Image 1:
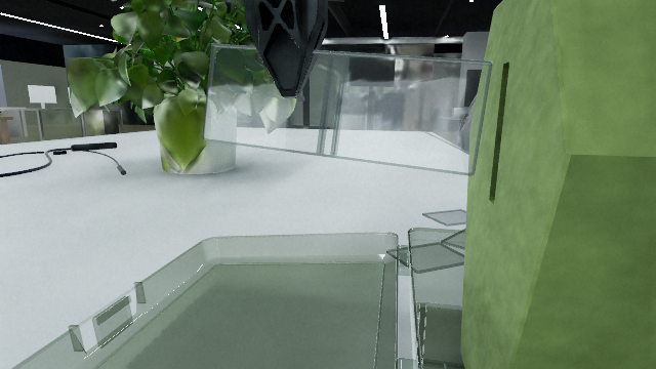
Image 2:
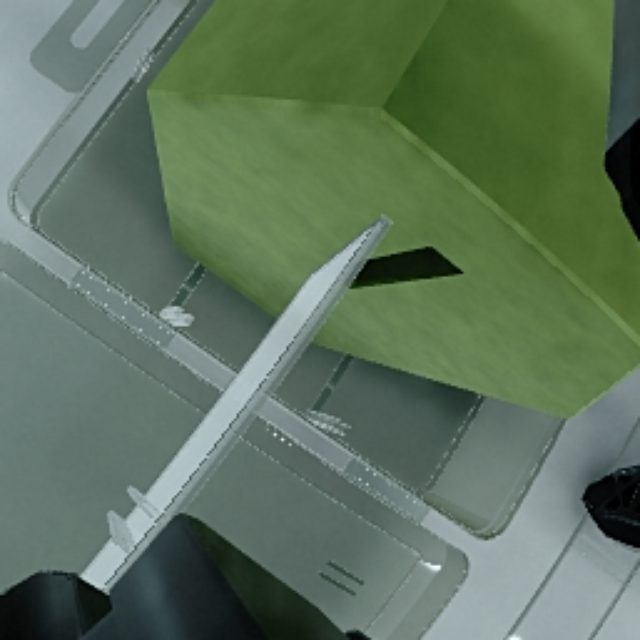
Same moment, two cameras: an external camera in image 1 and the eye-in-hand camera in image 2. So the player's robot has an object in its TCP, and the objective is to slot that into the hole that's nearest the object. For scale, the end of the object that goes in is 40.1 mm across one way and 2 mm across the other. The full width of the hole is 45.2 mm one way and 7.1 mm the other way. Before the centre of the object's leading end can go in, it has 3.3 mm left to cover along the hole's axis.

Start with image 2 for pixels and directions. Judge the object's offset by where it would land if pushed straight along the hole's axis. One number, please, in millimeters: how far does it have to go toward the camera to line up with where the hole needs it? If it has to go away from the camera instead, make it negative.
-7 mm

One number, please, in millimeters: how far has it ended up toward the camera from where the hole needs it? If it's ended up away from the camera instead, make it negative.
+7 mm

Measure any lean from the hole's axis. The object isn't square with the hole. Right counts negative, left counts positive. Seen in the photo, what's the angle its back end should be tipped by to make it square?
-3°

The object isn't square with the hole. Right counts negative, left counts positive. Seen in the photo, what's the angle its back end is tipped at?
3°

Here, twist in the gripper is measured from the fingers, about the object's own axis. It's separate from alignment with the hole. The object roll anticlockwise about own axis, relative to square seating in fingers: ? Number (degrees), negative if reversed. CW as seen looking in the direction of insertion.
8

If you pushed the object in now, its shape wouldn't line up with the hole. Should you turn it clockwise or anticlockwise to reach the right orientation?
Turn it clockwise.

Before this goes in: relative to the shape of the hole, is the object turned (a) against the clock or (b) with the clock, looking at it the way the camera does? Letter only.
a

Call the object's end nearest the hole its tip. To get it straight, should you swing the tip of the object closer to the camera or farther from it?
closer

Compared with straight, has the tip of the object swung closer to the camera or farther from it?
farther
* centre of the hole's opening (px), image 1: [498, 135]
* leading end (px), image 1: [483, 119]
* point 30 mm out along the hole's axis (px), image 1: [405, 132]
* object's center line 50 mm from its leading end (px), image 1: [344, 106]
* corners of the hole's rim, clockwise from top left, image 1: [503, 64], [509, 61], [494, 204], [489, 199]
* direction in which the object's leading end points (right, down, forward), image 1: [0.96, 0.15, -0.23]
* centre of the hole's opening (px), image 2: [384, 270]
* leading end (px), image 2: [344, 253]
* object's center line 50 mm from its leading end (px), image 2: [160, 500]
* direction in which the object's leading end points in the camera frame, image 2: [0.61, -0.76, 0.23]
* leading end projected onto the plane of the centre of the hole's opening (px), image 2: [354, 236]
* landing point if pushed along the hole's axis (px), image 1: [493, 120]

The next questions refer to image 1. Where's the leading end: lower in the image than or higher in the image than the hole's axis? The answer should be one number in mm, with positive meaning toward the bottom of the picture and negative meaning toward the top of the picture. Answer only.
-5

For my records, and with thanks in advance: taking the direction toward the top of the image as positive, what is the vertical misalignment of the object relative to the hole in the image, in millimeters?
+5 mm
